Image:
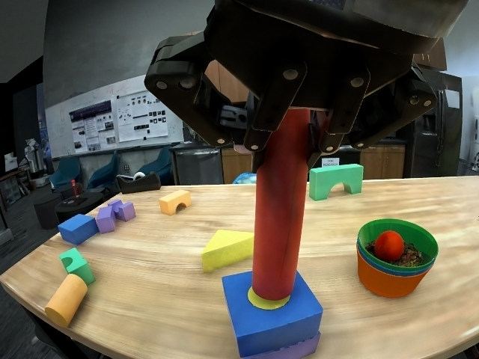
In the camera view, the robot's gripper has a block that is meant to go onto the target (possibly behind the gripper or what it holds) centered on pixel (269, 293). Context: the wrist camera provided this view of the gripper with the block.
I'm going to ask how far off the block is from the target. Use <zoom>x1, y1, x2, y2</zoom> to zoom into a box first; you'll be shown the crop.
<zoom>180, 99, 440, 359</zoom>
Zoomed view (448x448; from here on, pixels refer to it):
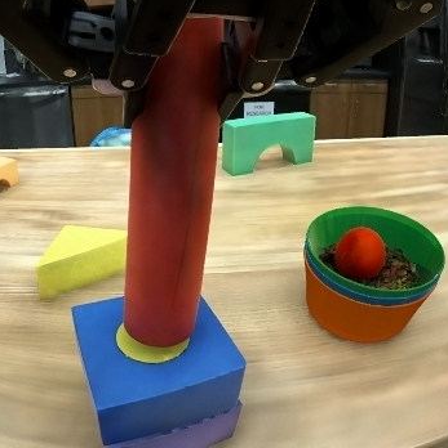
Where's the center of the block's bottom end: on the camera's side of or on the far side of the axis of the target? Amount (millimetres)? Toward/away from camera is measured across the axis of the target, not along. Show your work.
Bottom at (158, 323), target at (153, 335)
Gap along the axis ≈ 5.5 mm
Pushed straight on, it lands at (158, 330)
Its miss has a component of 4.6 px away from the camera
Scale that way ≈ 1.32 px/mm
Offset = 4.6 / 1.32 = 3.5 mm
So: 3.5 mm to the far side
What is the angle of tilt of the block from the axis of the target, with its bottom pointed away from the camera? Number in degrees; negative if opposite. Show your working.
Bottom at (158, 323)
50 mm back along its center line: (167, 243)
If it were straight, that would be at (158, 245)
The difference has a component of 2.6 px away from the camera
At about 1.19 px/mm, that's 2.6 / 1.19 = 2.2 mm
Its tail end leans asin(2.2 / 50) = 3° that way, so its bottom points towards the camera
So: -3
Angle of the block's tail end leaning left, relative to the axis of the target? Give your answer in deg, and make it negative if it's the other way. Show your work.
Bottom at (158, 323)
50 mm back along its center line: (167, 243)
If it were straight, that would be at (158, 245)
The difference has a component of 9.3 px right
At about 2.2 px/mm, that's 9.3 / 2.2 = 4.2 mm
Its tail end leans asin(4.2 / 50) = 5° that way, so its bottom points left
So: -5
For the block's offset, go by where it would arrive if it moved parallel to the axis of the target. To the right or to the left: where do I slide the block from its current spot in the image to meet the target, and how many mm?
To the left, 3.1 mm
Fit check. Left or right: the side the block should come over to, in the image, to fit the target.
Left
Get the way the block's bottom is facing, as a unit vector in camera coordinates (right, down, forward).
[-0.01, 0.97, 0.26]
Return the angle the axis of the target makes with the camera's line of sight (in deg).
43
